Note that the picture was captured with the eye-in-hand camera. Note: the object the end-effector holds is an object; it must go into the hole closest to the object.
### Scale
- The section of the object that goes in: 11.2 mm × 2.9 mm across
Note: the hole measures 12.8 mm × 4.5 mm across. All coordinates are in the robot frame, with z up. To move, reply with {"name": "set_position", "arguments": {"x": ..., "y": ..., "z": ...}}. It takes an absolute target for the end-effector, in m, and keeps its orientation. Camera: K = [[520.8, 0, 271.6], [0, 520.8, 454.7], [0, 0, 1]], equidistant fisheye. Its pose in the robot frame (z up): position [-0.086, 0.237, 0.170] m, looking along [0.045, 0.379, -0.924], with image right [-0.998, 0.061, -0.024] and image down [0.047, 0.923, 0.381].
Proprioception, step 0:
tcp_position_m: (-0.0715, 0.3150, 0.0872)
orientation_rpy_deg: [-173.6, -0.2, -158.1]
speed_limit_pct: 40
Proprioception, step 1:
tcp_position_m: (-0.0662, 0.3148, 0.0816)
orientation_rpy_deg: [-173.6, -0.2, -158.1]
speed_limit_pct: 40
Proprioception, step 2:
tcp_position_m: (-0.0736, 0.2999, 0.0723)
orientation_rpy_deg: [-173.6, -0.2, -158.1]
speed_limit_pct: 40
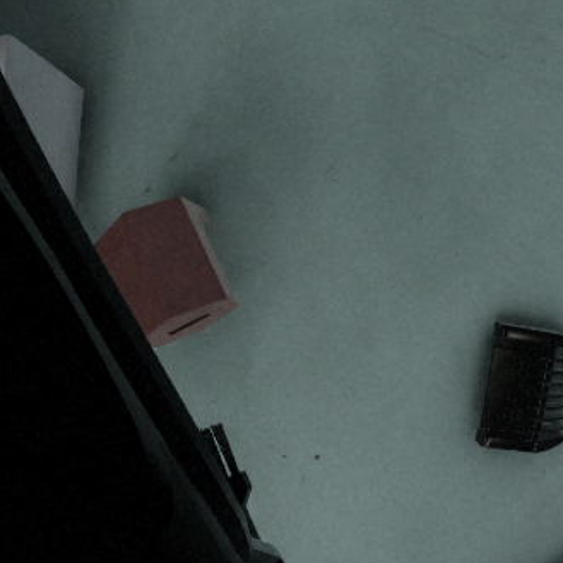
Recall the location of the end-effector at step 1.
(-0.0662, 0.3148, 0.0816)

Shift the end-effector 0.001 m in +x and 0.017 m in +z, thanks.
{"name": "set_position", "arguments": {"x": -0.0726, "y": 0.2999, "z": 0.0893}}
